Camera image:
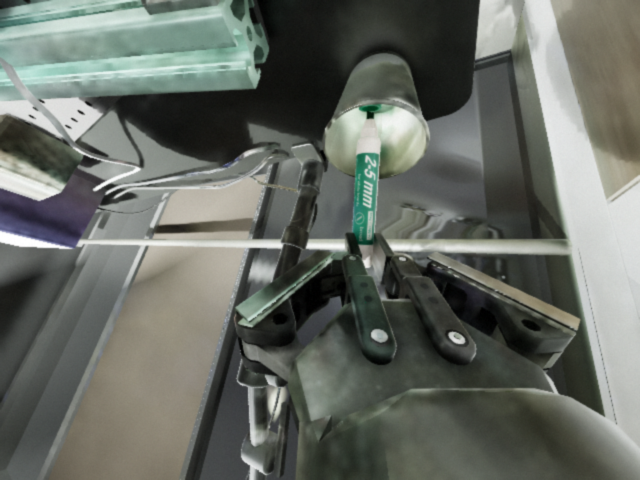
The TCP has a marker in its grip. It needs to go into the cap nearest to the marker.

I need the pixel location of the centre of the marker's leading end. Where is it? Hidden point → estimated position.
[369, 111]

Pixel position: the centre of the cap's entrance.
[370, 108]

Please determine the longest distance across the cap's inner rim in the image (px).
17

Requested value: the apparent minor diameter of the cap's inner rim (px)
6

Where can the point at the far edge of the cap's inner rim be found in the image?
[370, 111]

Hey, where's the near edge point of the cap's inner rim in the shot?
[370, 105]

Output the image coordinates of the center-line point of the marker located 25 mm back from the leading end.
[367, 147]

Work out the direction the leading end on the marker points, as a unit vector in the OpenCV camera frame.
[0.04, -0.99, -0.12]

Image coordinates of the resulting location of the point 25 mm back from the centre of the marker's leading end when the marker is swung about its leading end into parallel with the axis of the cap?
[367, 148]

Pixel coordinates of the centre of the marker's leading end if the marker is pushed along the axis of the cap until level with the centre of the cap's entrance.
[370, 106]

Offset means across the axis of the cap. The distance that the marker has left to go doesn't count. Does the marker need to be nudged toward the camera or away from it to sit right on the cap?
Away from it

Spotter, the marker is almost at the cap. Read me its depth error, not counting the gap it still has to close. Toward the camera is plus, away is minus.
+4 mm

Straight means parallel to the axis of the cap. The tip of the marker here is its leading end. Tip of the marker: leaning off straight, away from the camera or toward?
Away

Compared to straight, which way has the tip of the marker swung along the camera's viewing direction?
Away from the camera
